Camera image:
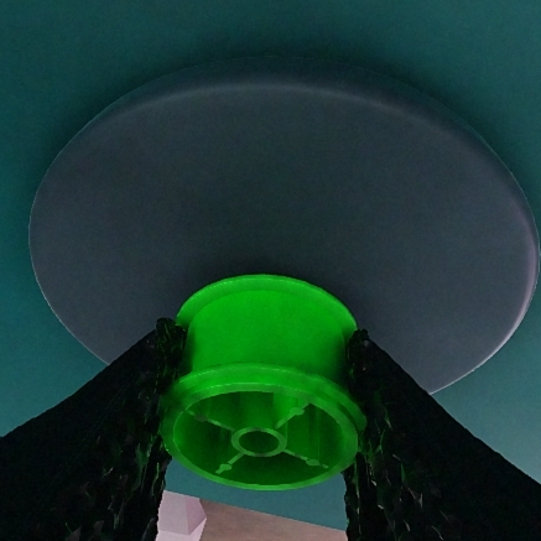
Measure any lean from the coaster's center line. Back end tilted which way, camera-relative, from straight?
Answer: Toward the camera.
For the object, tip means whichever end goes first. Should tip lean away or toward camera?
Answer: toward
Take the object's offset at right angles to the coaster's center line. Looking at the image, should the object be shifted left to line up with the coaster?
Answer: No
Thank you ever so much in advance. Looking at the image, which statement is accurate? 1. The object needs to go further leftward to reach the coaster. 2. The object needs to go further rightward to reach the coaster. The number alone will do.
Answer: 2
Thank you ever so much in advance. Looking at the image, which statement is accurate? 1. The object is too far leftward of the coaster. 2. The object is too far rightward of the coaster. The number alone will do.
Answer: 1
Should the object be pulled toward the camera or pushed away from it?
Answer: pushed
